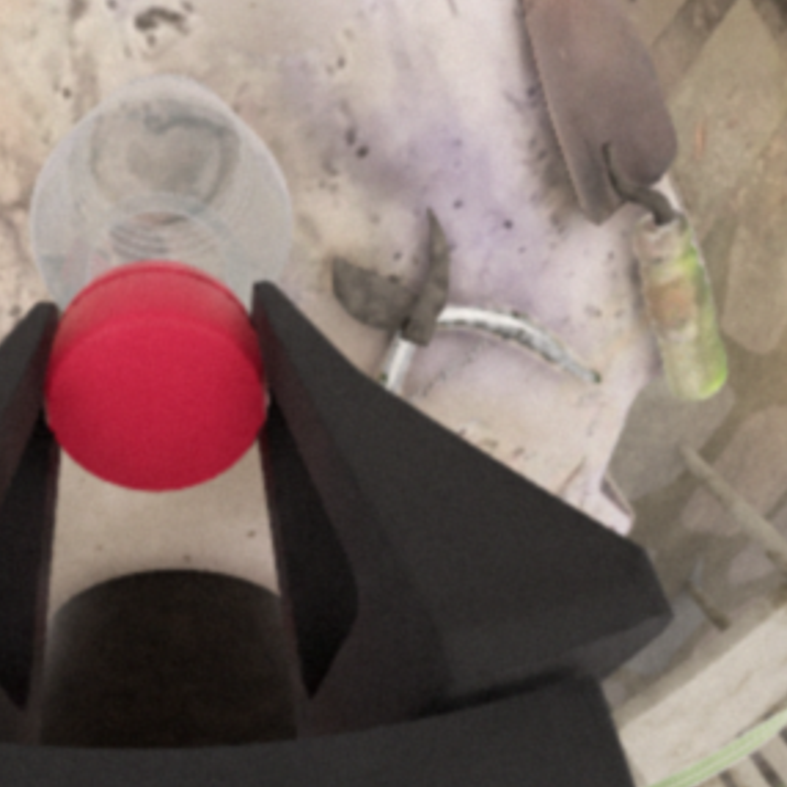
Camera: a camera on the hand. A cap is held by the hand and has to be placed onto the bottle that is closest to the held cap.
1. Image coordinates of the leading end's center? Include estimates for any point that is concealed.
(156, 350)
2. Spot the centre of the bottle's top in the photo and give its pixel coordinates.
(157, 313)
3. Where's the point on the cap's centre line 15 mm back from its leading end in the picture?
(155, 401)
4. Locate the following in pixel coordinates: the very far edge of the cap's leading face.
(153, 431)
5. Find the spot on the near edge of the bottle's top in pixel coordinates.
(160, 238)
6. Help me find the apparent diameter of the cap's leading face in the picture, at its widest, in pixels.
200 px
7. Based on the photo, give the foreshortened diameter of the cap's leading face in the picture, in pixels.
171 px
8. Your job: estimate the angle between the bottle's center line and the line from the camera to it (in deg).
21°
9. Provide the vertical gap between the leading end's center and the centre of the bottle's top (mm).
3.2 mm
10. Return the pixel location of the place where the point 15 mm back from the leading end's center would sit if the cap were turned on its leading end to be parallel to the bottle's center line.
(154, 394)
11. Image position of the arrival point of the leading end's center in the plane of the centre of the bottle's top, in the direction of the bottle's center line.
(156, 342)
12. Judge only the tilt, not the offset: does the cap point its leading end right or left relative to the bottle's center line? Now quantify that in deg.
left, 1°
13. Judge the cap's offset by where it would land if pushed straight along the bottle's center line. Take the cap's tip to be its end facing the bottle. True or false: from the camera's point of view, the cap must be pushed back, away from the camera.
False
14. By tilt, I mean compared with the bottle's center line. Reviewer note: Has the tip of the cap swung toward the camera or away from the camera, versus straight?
The tip has swung 5° toward the camera.
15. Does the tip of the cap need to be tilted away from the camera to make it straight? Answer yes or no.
yes
